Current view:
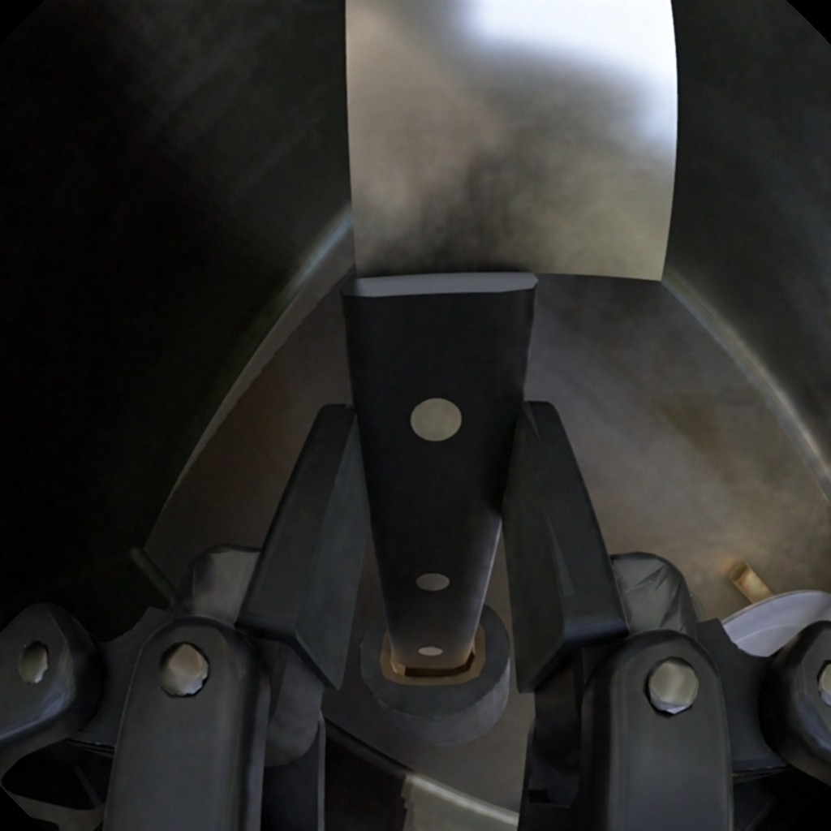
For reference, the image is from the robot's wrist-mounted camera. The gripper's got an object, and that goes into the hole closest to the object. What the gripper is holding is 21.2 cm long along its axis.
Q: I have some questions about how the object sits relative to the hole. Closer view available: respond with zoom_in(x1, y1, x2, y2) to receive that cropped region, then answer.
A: zoom_in(250, 400, 590, 740)
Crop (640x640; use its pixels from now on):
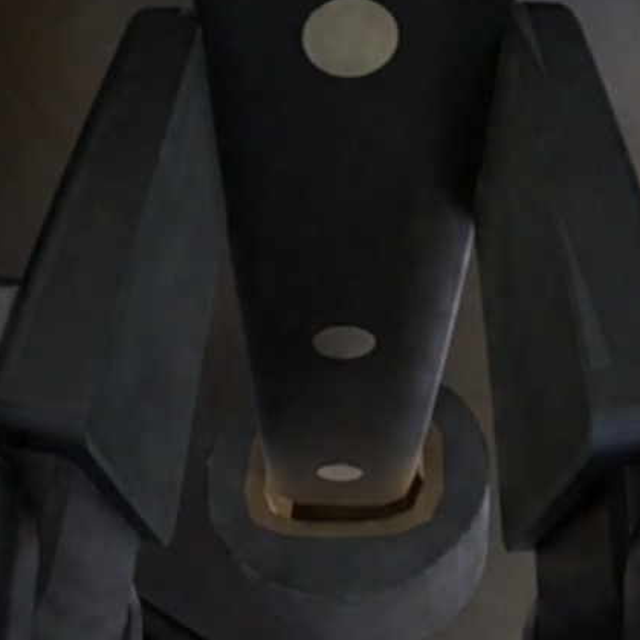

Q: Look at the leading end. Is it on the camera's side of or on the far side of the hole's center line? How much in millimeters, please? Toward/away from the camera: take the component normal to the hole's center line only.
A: 0 mm
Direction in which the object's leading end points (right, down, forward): [0.03, 0.83, 0.55]

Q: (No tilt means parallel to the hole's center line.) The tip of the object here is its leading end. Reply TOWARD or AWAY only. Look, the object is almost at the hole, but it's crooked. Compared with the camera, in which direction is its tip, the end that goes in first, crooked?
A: AWAY
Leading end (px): [341, 456]
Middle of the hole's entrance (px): [343, 467]
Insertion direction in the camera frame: [0.17, 0.87, 0.45]
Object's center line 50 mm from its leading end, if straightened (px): [287, 280]
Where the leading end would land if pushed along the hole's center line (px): [344, 466]

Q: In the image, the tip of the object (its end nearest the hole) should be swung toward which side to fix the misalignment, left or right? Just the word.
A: right

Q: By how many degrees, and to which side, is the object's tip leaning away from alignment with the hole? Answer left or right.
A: 7 degrees, left
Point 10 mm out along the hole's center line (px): [335, 442]
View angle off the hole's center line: 29°
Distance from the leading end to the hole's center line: 0 mm
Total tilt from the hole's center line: 10°
